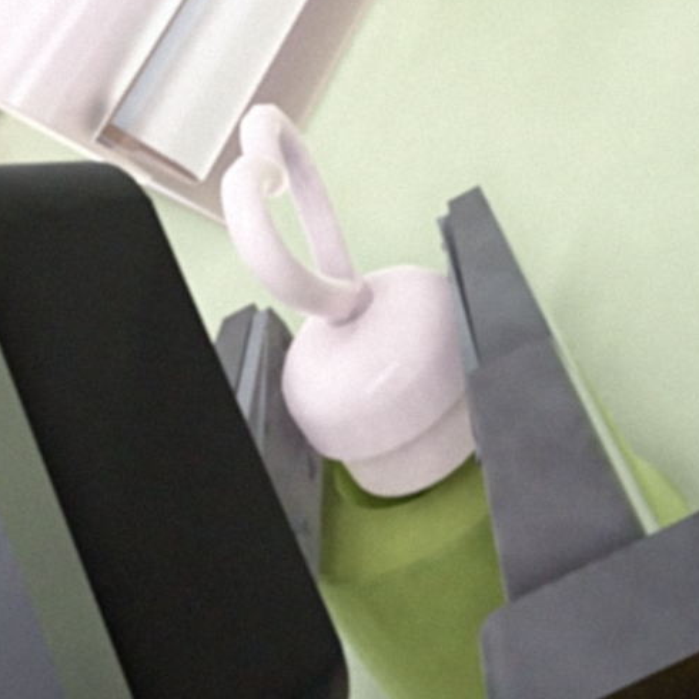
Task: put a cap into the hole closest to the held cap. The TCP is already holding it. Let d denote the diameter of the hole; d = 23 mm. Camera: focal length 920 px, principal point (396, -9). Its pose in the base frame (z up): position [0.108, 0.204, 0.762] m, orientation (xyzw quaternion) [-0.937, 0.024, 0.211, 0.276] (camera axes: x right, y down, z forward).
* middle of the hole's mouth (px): (418, 424)
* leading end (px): (422, 423)
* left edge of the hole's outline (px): (337, 487)
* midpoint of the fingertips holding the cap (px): (381, 308)
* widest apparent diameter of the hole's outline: 203 px
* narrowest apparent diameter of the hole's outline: 112 px
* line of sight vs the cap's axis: 55.0°
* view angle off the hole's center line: 57.8°
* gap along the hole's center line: 2.6 mm
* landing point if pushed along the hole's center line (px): (434, 441)
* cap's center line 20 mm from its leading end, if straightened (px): (332, 282)
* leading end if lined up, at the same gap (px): (407, 406)
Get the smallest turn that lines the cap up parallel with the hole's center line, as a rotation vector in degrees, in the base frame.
[-2, -2, 1]
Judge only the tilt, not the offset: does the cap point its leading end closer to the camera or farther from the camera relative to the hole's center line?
farther
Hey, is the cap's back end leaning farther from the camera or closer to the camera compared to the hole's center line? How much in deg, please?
2.7° closer
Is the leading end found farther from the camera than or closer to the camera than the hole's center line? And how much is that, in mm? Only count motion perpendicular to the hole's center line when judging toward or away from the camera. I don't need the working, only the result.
4.5 mm closer
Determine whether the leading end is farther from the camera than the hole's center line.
no
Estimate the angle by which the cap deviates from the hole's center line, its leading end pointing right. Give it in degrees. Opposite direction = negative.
-0.5
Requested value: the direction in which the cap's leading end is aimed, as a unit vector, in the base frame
[0.21, -0.57, -0.79]
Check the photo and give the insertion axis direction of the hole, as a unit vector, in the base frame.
[0.25, -0.59, -0.77]
